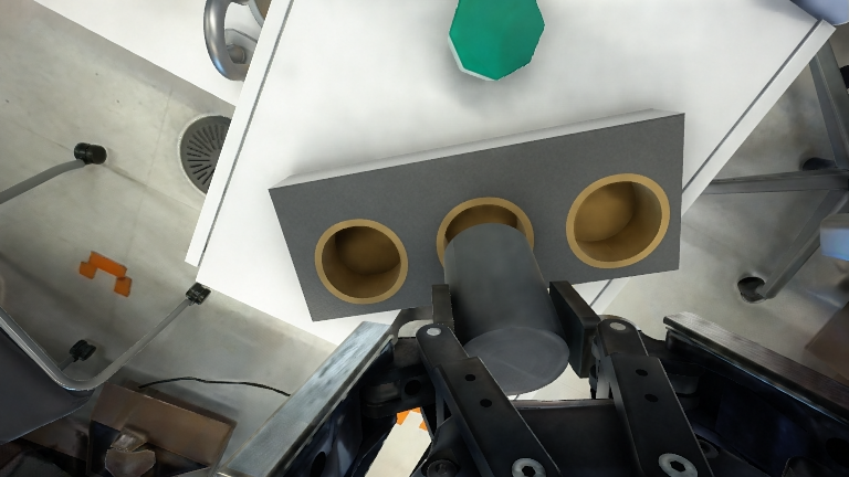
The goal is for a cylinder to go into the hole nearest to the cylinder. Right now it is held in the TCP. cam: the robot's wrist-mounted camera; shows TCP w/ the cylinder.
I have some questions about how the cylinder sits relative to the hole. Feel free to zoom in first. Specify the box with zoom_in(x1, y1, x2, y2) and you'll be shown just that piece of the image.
zoom_in(310, 140, 570, 400)
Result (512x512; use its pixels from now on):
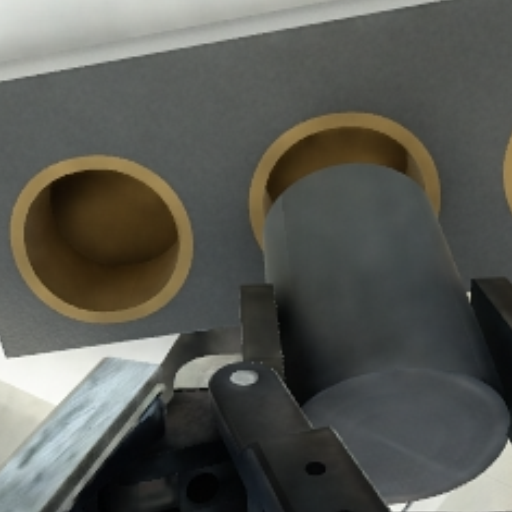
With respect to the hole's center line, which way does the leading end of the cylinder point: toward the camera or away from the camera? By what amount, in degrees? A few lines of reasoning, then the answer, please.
Leading end at [347, 231]
50 mm back along its center line: [383, 392]
If it were straight, that would be at [374, 338]
The difference has a component of 61.4 px away from the camera
At about 4.38 px/mm, that's 61.4 / 4.38 = 14.0 mm
Its back end leans asin(14.0 / 50) = 16° that way, so its leading end points toward the camera
=> 16° toward
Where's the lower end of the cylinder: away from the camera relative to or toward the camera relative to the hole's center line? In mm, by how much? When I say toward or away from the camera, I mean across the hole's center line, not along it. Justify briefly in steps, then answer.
Leading end at [347, 231], hole at [344, 205]
Gap along the axis ≈ 18.3 mm
Pushed straight in, it lands at [341, 203]
Its miss has a component of 2.2 px toward the camera
Scale that way ≈ 3.41 px/mm
Offset = 2.2 / 3.41 = 0.6 mm
=> 0.6 mm toward
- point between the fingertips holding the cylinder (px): [370, 320]
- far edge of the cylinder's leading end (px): [363, 290]
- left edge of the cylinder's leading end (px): [264, 250]
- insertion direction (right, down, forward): [0.04, -0.36, 0.93]
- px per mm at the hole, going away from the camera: 3.4
